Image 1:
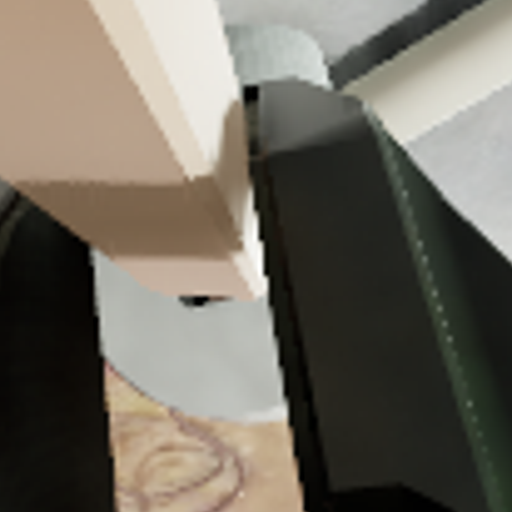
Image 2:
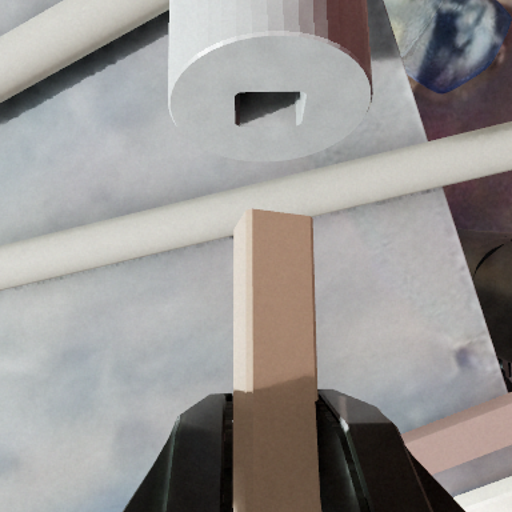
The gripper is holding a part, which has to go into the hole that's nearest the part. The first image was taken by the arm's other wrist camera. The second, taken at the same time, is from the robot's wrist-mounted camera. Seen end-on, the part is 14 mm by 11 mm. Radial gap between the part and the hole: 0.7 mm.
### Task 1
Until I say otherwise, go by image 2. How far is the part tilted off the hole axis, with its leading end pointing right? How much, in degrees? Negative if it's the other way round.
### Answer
1
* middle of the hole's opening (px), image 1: (225, 255)
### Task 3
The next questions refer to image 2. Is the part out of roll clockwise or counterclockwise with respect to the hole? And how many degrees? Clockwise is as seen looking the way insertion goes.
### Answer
clockwise, 16°
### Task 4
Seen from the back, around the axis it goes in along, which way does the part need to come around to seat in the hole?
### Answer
Counterclockwise
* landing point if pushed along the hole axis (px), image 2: (269, 98)
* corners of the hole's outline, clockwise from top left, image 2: (234, 92), (307, 91), (301, 126), (235, 126)
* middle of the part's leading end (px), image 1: (208, 248)
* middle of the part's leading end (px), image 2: (272, 224)
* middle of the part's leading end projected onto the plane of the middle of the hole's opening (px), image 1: (232, 282)
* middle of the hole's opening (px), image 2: (269, 110)
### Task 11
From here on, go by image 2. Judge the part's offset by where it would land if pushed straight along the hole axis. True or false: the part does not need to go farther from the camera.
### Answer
False
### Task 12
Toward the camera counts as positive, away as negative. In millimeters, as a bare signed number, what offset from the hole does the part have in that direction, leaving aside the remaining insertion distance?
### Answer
4.1
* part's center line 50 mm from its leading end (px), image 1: (142, 150)
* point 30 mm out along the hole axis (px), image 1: (199, 213)
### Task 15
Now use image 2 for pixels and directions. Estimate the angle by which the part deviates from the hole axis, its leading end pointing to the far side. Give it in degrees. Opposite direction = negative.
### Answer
1
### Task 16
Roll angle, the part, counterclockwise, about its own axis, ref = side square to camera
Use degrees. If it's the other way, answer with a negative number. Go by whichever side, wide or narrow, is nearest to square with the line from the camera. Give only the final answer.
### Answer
-19
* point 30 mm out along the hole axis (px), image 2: (272, 237)
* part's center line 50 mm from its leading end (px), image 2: (275, 474)
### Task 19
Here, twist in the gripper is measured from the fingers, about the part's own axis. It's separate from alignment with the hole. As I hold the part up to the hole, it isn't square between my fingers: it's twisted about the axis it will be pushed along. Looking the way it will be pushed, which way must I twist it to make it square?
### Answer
Counterclockwise
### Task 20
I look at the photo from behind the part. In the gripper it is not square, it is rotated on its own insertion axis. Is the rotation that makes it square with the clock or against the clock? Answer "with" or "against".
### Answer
against
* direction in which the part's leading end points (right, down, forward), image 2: [0.00, -0.98, 0.21]
